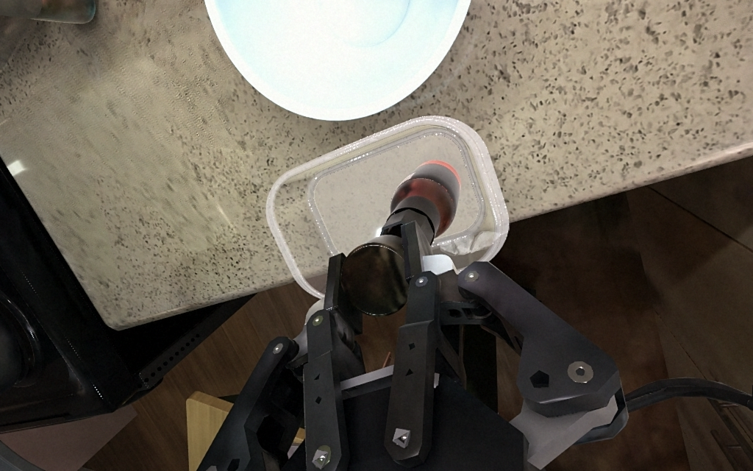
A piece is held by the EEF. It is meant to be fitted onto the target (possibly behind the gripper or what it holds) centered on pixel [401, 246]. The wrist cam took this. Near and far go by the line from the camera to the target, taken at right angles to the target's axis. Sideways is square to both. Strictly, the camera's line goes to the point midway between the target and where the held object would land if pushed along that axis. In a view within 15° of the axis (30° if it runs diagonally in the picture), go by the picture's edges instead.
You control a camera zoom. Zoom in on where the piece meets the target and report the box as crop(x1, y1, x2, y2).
crop(330, 210, 470, 350)
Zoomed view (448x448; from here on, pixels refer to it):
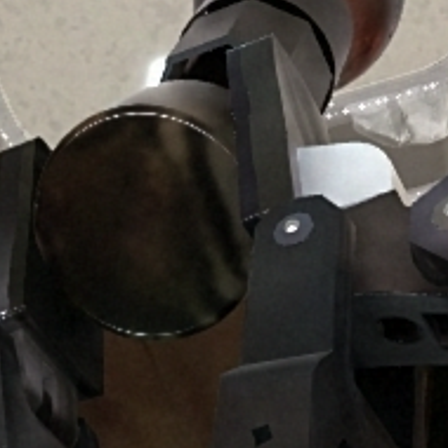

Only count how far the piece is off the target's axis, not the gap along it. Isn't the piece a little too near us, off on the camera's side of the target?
No

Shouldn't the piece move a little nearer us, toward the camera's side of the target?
Yes

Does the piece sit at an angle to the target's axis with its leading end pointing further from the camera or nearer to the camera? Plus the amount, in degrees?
11° further

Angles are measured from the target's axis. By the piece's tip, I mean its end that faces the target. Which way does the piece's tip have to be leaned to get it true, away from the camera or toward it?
Toward
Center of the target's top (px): (229, 117)
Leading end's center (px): (188, 187)
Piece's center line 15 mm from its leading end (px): (165, 209)
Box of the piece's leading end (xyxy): [86, 79, 296, 292]
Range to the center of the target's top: 20.9 cm
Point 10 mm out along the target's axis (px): (216, 139)
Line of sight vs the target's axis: 25°
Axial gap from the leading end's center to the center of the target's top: 1.78 cm
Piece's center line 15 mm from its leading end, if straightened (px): (164, 230)
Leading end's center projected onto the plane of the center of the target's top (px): (213, 143)
